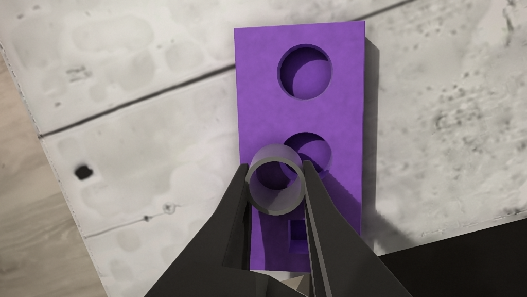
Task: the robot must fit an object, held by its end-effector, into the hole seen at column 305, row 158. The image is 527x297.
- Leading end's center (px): (276, 169)
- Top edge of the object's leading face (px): (276, 143)
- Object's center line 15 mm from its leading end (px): (275, 179)
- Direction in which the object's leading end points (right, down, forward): [0.06, -0.21, 0.98]
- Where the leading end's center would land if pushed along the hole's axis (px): (277, 167)
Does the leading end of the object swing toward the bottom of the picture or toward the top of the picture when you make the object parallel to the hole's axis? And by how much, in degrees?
2° down
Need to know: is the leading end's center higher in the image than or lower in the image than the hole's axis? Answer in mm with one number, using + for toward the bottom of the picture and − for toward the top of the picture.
4.4
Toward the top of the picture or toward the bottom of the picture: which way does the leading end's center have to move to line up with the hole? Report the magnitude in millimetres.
4.4 mm up
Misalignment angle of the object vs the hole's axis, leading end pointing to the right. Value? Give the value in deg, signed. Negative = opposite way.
-5
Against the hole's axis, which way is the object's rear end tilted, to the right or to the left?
Right
